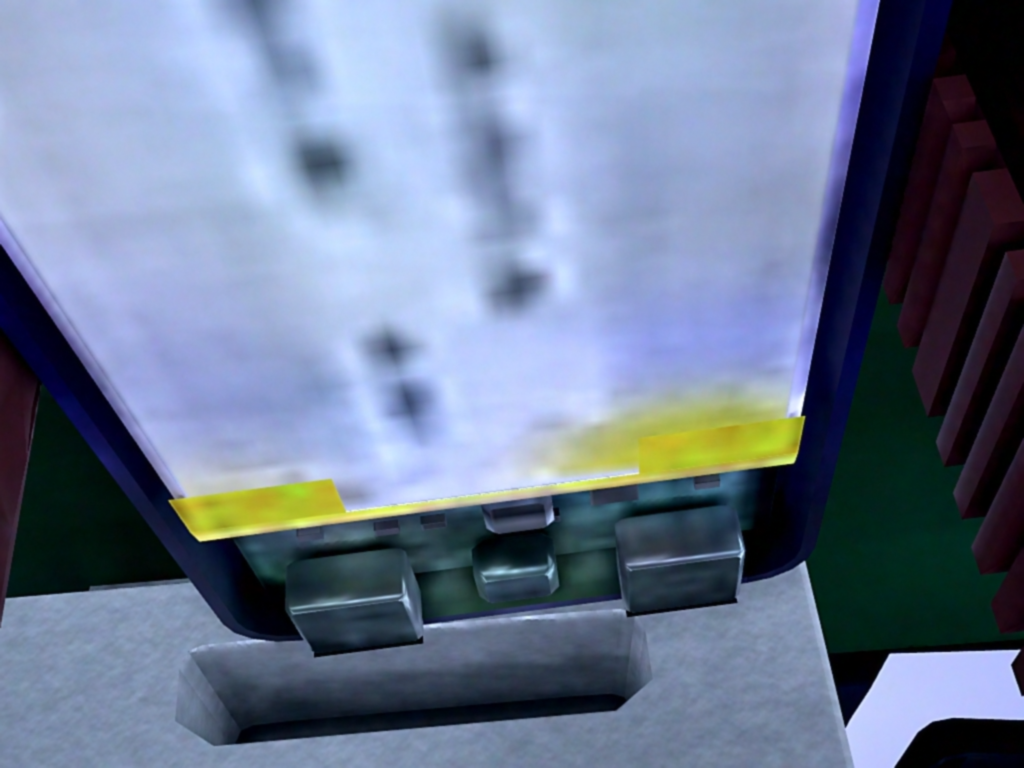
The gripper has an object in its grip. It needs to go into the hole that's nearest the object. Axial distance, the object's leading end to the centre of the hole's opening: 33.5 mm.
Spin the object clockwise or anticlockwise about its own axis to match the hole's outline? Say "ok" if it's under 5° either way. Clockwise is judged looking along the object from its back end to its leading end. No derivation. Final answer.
ok

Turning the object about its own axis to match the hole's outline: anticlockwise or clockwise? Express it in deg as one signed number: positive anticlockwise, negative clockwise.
-1.0

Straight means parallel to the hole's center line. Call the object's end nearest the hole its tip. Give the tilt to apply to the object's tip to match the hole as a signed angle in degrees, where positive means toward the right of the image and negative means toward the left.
-3.7°

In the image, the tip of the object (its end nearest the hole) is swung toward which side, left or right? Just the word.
right

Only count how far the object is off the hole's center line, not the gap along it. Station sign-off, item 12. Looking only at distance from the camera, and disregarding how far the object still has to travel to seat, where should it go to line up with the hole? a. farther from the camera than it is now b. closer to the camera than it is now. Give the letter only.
a

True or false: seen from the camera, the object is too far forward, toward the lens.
True

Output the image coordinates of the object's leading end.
(519, 583)

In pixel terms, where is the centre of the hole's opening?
(413, 675)

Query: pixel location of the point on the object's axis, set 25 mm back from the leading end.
(496, 476)

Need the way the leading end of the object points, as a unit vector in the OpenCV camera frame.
[0.10, 0.56, 0.82]

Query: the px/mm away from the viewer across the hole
6.8

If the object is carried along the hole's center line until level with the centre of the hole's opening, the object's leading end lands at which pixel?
(526, 686)

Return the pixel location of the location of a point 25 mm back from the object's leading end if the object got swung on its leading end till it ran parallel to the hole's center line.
(513, 475)
